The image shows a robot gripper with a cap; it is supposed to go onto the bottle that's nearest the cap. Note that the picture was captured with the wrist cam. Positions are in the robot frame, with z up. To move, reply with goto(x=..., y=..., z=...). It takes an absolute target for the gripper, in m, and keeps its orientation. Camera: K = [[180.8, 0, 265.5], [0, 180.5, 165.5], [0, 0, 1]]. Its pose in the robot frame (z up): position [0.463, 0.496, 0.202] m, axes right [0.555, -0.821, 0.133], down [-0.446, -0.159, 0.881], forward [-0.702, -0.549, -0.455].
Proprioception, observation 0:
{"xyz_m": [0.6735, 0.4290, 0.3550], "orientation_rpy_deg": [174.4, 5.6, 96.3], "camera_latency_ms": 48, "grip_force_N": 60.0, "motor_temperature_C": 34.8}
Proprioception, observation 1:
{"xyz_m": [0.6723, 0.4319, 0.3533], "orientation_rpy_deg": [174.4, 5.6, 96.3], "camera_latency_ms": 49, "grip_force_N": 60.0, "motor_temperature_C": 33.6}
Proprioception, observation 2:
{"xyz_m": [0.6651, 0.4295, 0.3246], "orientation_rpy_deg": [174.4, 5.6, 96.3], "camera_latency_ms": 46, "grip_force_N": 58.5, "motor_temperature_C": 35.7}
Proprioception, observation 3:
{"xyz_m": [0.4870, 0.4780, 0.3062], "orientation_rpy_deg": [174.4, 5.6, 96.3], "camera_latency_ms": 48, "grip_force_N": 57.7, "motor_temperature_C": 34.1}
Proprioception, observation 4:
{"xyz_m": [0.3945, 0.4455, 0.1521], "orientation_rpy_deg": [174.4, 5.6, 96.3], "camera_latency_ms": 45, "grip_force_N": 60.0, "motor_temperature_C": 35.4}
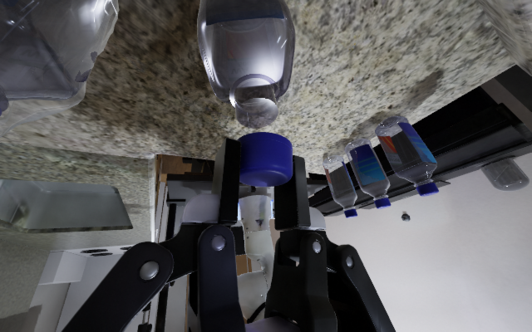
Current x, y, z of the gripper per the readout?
[0.3945, 0.4455, 0.1521]
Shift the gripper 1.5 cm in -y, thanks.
goto(x=0.3945, y=0.4305, z=0.1521)
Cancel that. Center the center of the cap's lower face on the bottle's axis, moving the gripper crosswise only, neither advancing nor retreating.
goto(x=0.3941, y=0.4460, z=0.1521)
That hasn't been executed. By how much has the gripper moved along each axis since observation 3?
[-0.0925, -0.0325, -0.1541]
